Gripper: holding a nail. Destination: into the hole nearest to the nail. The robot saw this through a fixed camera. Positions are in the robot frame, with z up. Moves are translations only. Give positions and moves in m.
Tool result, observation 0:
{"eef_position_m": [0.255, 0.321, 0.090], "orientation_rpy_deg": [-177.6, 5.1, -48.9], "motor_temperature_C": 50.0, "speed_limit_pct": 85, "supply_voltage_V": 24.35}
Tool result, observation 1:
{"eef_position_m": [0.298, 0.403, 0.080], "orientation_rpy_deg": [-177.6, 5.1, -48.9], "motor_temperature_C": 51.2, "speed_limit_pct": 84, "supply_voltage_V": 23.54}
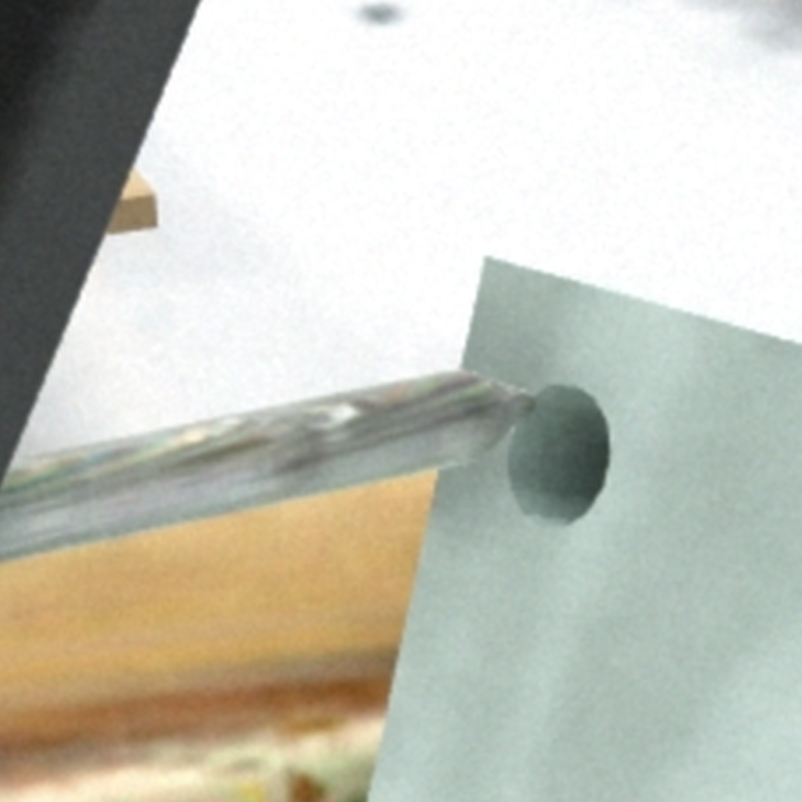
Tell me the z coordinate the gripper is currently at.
0.080 m

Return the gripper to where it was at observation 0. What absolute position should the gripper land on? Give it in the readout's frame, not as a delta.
[0.255, 0.321, 0.090]
